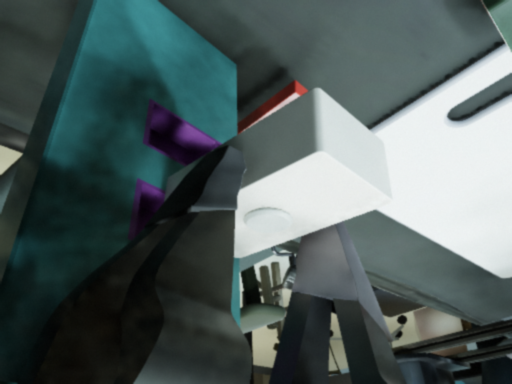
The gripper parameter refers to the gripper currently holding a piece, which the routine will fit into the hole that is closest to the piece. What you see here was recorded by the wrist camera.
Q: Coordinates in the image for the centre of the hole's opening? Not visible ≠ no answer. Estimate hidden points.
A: x=182, y=228
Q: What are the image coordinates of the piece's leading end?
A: x=201, y=220
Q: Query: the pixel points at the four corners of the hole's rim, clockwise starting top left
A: x=142, y=183, x=220, y=220, x=220, y=269, x=134, y=237
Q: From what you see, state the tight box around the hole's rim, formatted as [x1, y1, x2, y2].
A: [134, 183, 220, 269]
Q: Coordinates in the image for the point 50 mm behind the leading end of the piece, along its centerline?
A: x=301, y=174
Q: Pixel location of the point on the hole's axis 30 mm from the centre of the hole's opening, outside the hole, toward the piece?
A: x=238, y=195
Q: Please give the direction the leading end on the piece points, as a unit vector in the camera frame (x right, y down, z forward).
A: [-0.71, 0.33, 0.62]
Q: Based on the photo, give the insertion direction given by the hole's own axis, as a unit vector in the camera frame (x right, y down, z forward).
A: [-0.73, 0.41, 0.55]
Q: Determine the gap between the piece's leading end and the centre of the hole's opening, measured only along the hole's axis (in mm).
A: 2.8 mm
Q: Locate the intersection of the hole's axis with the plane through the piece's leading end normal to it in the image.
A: x=187, y=225
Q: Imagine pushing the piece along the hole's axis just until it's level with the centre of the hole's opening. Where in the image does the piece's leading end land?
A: x=197, y=222
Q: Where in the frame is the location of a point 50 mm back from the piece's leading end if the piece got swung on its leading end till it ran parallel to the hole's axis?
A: x=303, y=162
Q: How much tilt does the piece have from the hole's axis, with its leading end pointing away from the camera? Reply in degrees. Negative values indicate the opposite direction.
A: 5.2
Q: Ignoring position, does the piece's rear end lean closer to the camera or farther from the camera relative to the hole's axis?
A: Closer
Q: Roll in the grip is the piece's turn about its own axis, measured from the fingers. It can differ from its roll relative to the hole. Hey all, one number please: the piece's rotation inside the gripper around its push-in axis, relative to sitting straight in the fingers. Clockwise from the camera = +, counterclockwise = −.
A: -6.8°
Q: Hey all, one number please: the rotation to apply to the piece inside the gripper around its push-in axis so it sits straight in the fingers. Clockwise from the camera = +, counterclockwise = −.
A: 6.8°
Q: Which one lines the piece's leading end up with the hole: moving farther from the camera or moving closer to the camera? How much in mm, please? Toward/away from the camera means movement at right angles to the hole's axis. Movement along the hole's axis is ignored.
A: Closer, 8.4 mm
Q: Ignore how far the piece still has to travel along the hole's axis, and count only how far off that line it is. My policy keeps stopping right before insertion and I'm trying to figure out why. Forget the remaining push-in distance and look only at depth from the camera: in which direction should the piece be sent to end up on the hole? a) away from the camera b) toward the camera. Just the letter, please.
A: b
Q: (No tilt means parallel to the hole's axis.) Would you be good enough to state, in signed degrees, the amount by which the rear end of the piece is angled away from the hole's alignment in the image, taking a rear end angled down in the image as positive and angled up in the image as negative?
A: +3.3°
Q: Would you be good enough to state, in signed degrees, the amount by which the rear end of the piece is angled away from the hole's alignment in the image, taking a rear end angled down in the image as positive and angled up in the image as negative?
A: +3.3°
